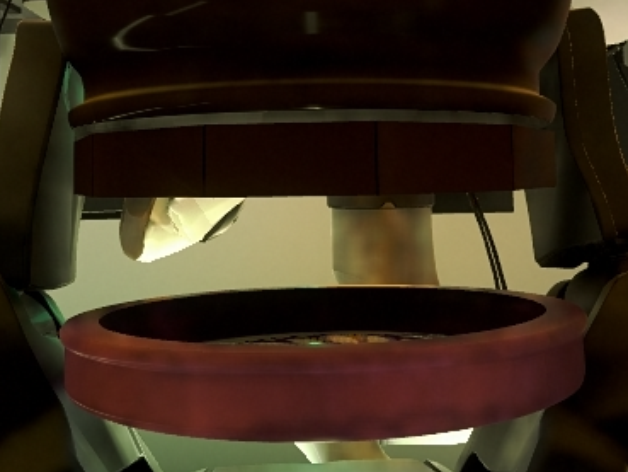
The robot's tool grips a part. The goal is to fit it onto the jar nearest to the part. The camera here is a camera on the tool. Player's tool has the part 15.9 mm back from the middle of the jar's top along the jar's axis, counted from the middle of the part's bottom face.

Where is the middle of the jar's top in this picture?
(312, 189)
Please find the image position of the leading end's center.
(321, 307)
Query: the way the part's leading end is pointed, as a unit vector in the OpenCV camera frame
[-0.03, -0.99, 0.14]
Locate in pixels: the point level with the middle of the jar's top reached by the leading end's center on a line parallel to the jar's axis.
(318, 189)
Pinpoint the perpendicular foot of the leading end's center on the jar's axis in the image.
(314, 312)
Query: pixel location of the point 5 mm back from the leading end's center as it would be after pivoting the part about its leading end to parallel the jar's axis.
(321, 344)
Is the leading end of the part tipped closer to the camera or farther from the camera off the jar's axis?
Farther
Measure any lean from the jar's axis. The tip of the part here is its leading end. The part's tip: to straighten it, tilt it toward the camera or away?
Toward, by 4°.
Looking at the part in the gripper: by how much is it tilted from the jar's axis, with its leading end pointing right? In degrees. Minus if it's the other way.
-1
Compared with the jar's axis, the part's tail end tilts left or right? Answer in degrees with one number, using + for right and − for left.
1
